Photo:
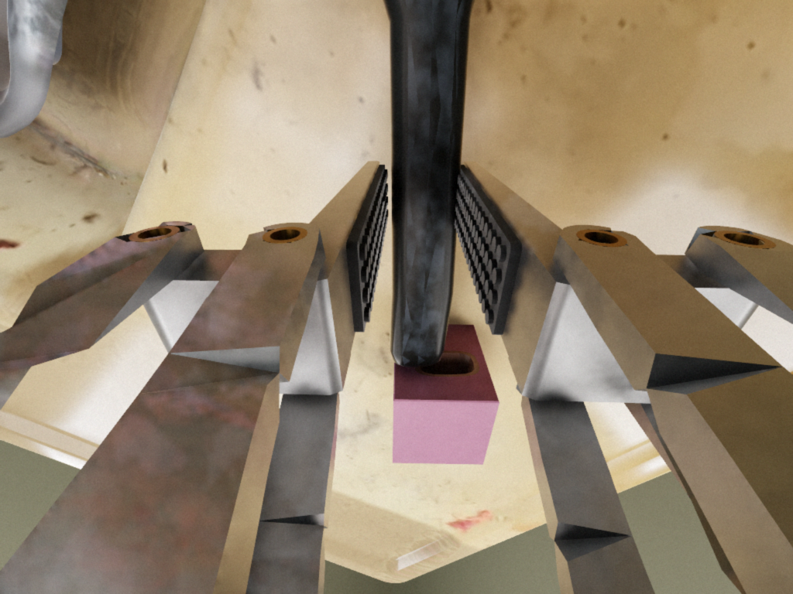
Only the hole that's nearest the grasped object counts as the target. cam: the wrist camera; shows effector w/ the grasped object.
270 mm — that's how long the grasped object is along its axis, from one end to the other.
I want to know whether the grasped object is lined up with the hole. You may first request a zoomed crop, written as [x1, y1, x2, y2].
[260, 120, 550, 410]
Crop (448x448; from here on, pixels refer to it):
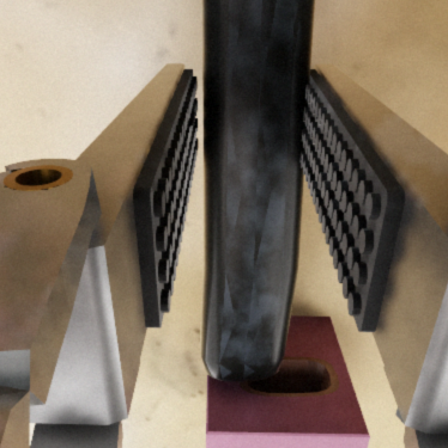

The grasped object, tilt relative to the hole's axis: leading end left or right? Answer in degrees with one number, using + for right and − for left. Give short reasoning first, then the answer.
Leading end at [240, 373]
50 mm back along its center line: [246, 230]
If it were straight, that would be at [249, 231]
The difference has a component of 3.5 px left
At about 3.78 px/mm, that's 3.5 / 3.78 = 0.9 mm
Its back end leans asin(0.9 / 50) = 1° that way, so its leading end points right
Final answer: +1

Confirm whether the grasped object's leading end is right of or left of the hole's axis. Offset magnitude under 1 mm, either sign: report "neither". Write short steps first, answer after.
Leading end at [240, 373], hole at [287, 375]
Gap along the axis ≈ 1.6 mm
Pushed straight in, it lands at [240, 377]
Its miss has a component of 46.5 px left
Scale that way ≈ 3.16 px/mm
Offset = 46.5 / 3.16 = 14.7 mm
Final answer: left

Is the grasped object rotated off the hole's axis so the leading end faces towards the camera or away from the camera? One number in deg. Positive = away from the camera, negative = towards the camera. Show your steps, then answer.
If it were straight, the grasped object would be seen about 47° from end-on
It's seen about 48° from end-on
Its back end leans 48 - 47 = 1° away from the camera, so its leading end points towards the camera
Final answer: -1

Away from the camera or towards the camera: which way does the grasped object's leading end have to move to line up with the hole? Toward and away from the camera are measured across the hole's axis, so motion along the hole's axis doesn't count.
away

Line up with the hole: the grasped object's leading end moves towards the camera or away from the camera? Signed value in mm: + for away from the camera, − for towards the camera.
+3.1
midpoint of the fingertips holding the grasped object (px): [247, 113]
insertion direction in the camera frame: [-0.01, 0.85, 0.52]
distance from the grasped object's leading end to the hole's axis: 15.0 mm
